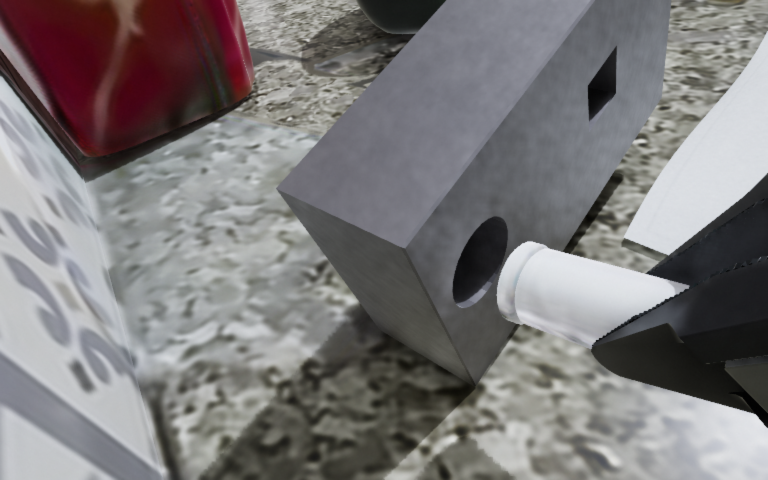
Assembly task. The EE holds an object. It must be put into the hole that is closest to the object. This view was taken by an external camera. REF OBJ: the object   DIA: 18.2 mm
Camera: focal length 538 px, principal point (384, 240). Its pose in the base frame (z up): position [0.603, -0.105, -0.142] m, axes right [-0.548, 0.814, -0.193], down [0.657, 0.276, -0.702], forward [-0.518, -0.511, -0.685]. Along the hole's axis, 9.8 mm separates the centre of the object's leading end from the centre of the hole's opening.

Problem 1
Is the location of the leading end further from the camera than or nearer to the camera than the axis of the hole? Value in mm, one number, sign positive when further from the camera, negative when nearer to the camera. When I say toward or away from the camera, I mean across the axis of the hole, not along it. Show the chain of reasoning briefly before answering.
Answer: Leading end at (518, 280), hole at (481, 262)
Gap along the axis ≈ 9.8 mm
Pushed straight in, it lands at (481, 264)
Its miss has a component of 0.6 px further from the camera
Scale that way ≈ 1.78 px/mm
Offset = 0.6 / 1.78 = 0.3 mm
Answer: 0.3
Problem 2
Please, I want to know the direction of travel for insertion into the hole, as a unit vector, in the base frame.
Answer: [-0.12, -0.99, 0.00]
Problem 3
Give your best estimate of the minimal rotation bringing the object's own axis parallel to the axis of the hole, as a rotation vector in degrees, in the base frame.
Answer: [-10, 1, 0]
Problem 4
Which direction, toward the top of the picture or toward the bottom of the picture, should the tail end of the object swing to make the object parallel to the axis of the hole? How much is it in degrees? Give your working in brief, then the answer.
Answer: Leading end at (518, 280)
20 mm back along its center line: (606, 308)
If it were straight, that would be at (606, 319)
The difference has a component of 9.7 px toward the top of the picture
At about 4.98 px/mm, that's 9.7 / 4.98 = 1.9 mm
Its tail end leans asin(1.9 / 20) = 5° that way, so its leading end points toward the bottom of the picture
Answer: down, 5°
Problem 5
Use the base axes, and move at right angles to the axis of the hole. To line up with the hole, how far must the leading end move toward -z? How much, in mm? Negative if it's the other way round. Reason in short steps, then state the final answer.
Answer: Move toward the bottom of the picture ≈ -0.3 mm, along [0.80, -0.09, -0.59]
Move further from the camera ≈ -0.3 mm, along [-0.58, 0.07, -0.81]
z: -0.3 × -0.59 + -0.3 × -0.81 = 0.4 mm
Answer: -0.4
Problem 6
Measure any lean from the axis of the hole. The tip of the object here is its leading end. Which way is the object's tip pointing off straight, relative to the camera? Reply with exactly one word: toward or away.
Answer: away
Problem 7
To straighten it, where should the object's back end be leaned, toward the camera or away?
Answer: It should be leaned away from the camera.
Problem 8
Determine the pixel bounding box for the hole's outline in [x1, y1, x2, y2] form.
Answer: [452, 216, 507, 307]
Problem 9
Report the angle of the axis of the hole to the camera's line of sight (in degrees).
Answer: 66°
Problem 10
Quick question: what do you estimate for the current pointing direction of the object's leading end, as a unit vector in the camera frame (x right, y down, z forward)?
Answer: [-0.70, -0.23, 0.67]
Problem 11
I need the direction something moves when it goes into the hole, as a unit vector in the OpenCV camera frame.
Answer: [-0.74, -0.35, 0.57]
